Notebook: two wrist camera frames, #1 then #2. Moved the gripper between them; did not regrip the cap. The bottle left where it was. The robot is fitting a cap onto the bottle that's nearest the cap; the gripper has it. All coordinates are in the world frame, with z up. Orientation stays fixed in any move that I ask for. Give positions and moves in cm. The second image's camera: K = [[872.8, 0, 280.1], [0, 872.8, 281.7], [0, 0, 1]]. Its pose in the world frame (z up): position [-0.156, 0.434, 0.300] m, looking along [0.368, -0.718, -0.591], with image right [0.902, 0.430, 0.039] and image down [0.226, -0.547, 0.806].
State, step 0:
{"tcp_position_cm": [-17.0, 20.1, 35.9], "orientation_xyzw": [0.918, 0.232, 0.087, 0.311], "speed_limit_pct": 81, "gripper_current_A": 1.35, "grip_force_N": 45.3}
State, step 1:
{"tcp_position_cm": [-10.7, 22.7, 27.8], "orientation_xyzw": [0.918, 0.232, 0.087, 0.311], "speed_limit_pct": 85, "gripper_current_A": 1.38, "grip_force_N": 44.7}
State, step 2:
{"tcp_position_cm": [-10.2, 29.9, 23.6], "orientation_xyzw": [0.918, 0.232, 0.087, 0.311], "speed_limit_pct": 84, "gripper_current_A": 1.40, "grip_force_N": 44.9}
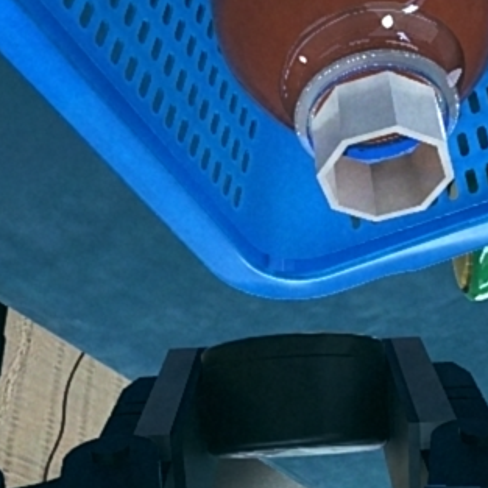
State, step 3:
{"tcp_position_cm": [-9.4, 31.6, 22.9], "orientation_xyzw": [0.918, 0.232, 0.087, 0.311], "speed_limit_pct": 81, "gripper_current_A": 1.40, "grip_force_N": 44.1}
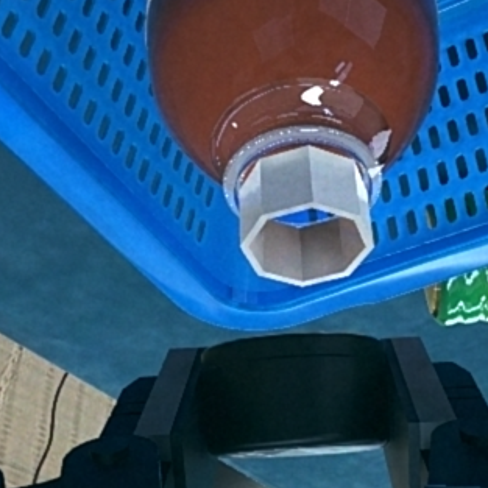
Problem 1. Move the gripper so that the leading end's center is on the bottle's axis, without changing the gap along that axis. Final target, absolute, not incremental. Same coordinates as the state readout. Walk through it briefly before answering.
Now at [-9.4, 31.6, 22.9]
Move by [0.6, -0.3, 0.0]
x: -9.4 + 0.6 = -8.8
y: 31.6 - 0.3 = 31.3
z: 22.9 + 0.0 = 22.9
So: [-8.8, 31.3, 22.9]

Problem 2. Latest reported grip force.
44.1 N

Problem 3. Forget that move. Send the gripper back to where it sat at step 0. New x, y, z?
[-17.0, 20.1, 35.9]
